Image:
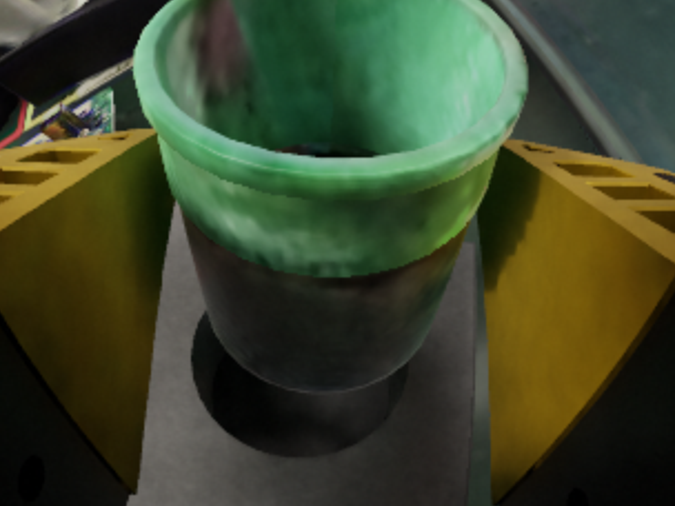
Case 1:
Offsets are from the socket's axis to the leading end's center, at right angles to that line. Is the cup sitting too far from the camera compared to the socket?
Yes
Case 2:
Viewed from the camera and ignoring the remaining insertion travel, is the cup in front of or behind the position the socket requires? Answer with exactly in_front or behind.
behind
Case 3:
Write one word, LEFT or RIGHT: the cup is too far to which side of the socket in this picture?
RIGHT
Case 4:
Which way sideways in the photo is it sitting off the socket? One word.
right
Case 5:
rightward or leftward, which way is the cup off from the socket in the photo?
rightward
